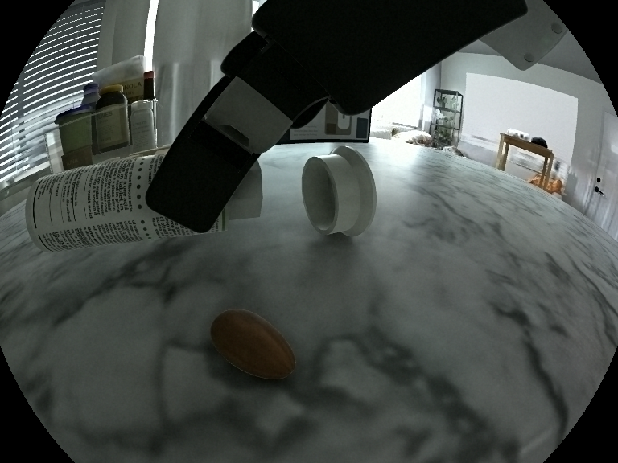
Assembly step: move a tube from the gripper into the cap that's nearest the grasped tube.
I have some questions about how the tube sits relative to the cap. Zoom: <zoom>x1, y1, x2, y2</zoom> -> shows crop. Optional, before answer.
<zoom>40, 30, 400, 390</zoom>
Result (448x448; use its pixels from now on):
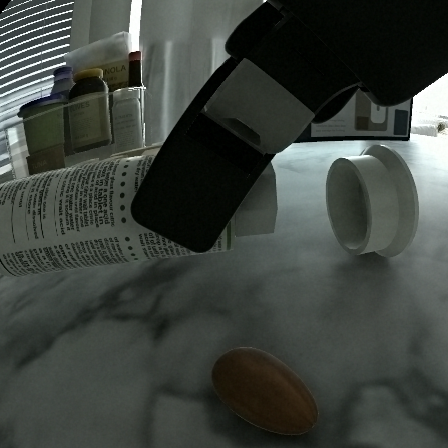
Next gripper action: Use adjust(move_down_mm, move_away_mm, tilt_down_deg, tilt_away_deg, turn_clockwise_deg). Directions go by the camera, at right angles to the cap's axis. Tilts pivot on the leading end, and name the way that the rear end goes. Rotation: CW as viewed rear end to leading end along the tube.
adjust(6.9, -9.2, 6, 3, 0)
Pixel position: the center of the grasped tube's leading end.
(267, 195)
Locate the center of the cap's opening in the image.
(345, 207)
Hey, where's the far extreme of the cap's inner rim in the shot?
(328, 207)
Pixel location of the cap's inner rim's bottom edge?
(351, 249)
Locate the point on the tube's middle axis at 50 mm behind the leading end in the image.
(101, 212)
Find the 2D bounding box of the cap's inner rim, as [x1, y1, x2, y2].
[327, 163, 367, 249]
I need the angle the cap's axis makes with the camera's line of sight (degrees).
64°
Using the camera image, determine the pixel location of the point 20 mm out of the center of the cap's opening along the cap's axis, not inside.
(277, 218)
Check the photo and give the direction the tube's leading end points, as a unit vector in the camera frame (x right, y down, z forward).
[0.90, -0.11, 0.43]
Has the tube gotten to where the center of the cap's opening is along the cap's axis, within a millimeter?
no
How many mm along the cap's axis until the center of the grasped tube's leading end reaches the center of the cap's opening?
20.0 mm
